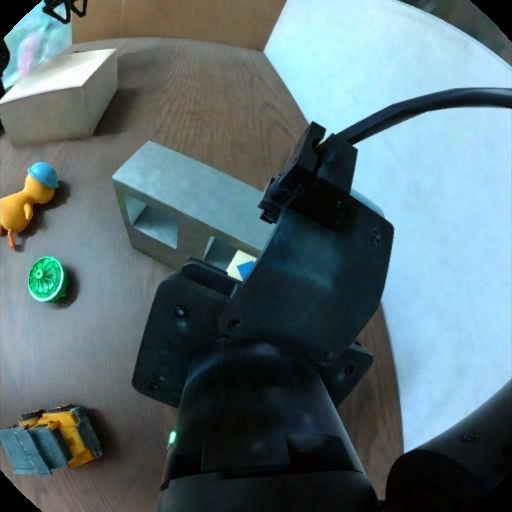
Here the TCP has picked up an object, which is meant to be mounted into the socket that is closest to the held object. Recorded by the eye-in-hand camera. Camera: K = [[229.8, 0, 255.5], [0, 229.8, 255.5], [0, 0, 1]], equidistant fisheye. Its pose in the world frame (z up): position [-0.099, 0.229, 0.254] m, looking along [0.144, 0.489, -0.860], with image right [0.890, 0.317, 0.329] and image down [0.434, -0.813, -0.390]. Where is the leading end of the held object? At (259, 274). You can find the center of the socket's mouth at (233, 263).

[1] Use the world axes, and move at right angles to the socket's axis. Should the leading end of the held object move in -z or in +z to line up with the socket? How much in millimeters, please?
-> -z, 4.9 mm
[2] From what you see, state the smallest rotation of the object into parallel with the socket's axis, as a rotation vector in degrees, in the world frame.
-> [-2, 0, -1]
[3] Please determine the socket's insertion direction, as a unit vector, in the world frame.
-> [0.00, 1.00, 0.00]
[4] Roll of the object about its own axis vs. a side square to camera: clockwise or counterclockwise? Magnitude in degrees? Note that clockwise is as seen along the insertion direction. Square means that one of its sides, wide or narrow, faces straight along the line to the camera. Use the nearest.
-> clockwise, 11°
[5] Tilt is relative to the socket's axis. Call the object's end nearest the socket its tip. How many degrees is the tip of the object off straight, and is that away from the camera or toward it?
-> 2°, toward the camera
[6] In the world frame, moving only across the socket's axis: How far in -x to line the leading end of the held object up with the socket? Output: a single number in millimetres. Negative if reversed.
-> 21.7
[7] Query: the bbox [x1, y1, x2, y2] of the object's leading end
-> [225, 249, 299, 293]
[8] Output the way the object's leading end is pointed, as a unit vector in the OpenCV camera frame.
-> [0.32, -0.83, 0.46]
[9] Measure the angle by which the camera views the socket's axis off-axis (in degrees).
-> 65°
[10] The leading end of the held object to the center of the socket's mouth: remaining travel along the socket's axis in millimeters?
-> 1.1 mm
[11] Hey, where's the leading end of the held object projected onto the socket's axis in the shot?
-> (233, 264)
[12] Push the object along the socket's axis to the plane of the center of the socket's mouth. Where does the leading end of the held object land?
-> (259, 273)
